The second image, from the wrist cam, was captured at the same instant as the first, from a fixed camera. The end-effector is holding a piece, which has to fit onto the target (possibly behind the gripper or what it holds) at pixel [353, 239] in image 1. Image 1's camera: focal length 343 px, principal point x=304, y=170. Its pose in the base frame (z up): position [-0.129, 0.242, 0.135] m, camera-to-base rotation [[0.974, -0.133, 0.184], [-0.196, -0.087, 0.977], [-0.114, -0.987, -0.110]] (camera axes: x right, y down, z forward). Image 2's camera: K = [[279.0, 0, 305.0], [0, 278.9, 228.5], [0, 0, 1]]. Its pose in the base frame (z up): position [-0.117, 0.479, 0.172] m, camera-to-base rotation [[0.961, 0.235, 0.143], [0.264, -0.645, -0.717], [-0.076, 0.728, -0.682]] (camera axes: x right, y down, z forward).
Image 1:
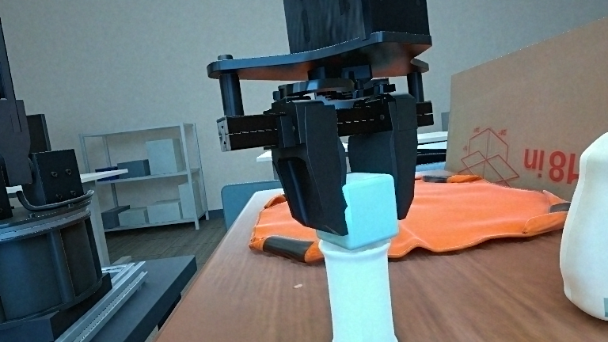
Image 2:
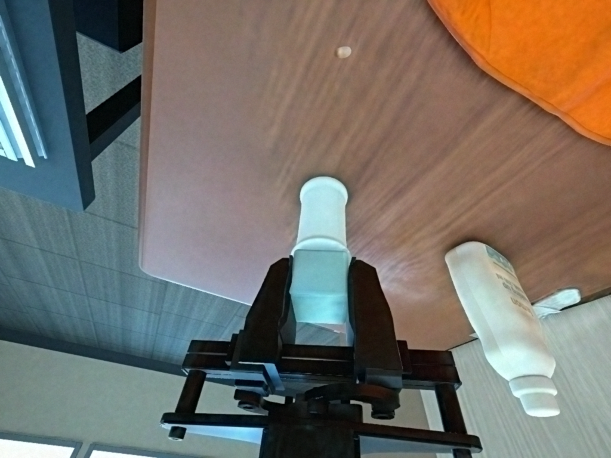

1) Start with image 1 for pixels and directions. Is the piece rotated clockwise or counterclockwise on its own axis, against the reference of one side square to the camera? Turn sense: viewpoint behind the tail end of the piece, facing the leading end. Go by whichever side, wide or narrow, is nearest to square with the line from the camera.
counterclockwise
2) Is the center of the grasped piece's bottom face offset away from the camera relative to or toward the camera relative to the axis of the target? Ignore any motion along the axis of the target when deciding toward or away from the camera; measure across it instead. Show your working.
Image 1: leading end at x=356, y=237, target at x=353, y=239
Image 2: leading end at x=320, y=264, target at x=320, y=260
Let g be the gap along the axis, d the offset away from image 1's camera, and s the offset to the right in image 1
s ≈ 1.2 mm
In image 1 it looks 0.7 mm out along the axis: 0.95 g + 0.32 d = 0.7
In image 2 it looks 2.1 mm out along the axis: 0.8 g - 0.5 d + 0.34 s = 2.1
Solving: g = 1.2 mm, d = -1.4 mm
=> toward
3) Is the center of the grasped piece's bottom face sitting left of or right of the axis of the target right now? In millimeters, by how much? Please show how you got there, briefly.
Leading end at x=356, y=237, target at x=353, y=239
Gap along the axis ≈ 1.2 mm
Pushed straight on, it lands at x=356, y=240
Its miss has a component of 2.9 px right
Scale that way ≈ 2.46 px/mm
Offset = 2.9 / 2.46 = 1.2 mm
=> right, 1.2 mm
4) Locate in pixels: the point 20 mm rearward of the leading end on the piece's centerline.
x=351, y=189
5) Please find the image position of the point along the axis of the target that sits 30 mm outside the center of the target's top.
x=346, y=167
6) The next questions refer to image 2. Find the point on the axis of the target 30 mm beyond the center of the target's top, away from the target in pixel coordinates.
x=317, y=318
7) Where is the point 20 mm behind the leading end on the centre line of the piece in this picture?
x=319, y=301
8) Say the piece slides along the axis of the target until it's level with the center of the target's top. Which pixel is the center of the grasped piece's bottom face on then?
x=320, y=262
